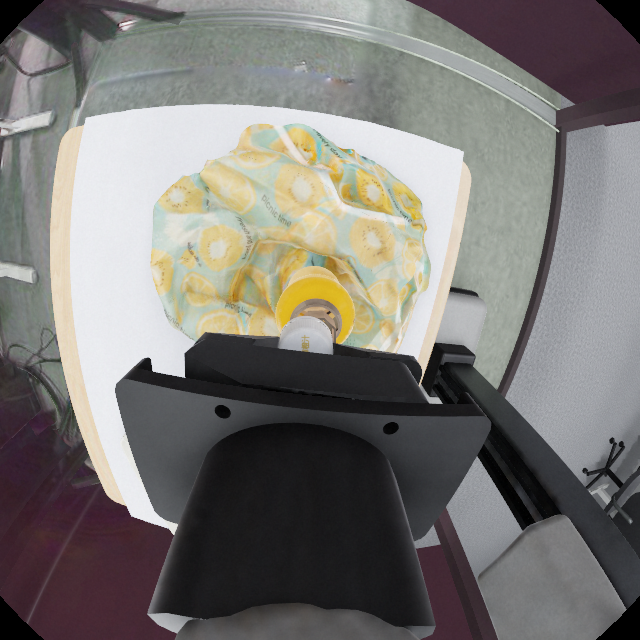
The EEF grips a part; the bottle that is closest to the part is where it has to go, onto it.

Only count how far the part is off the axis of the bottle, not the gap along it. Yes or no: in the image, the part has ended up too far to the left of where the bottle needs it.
Yes
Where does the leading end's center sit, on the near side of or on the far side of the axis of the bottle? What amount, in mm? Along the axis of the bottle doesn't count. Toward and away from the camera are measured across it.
near side, 0.6 mm
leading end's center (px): [305, 340]
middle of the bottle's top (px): [316, 336]
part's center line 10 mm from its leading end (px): [305, 347]
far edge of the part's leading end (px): [306, 363]
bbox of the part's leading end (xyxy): [279, 315, 332, 363]
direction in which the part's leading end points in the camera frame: [-0.03, -0.34, 0.94]
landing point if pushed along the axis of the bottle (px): [305, 336]
